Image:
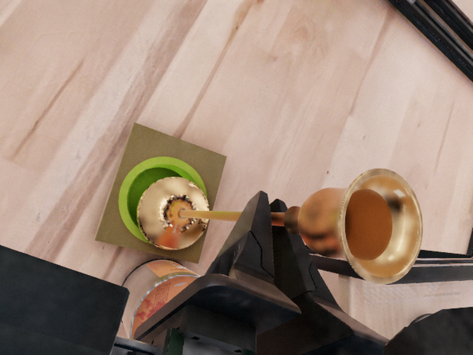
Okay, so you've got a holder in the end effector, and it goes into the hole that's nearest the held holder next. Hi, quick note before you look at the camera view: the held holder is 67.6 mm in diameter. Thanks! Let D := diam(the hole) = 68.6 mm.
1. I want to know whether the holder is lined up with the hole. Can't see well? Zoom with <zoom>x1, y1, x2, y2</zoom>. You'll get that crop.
<zoom>70, 75, 350, 355</zoom>
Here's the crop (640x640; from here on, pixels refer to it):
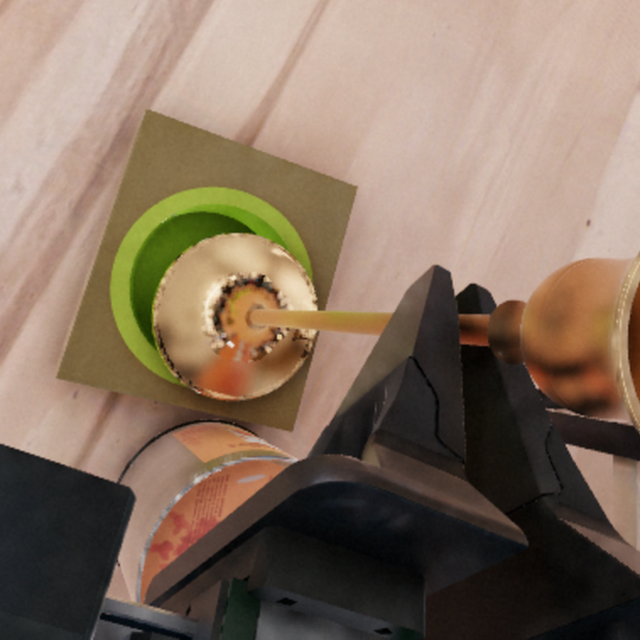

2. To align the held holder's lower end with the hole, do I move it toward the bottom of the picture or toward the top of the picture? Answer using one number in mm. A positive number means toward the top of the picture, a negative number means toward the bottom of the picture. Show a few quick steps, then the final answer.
Leading end at [236, 315], hole at [217, 287]
Gap along the axis ≈ 1.7 mm
Pushed straight in, it lands at [235, 315]
Its miss has a component of 28.5 px toward the bottom of the picture
Scale that way ≈ 2.45 px/mm
Offset = 28.5 / 2.45 = 11.6 mm
=> 11.6
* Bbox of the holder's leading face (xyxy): [151, 233, 314, 399]
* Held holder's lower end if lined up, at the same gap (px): [218, 287]
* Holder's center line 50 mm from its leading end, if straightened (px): [271, 316]
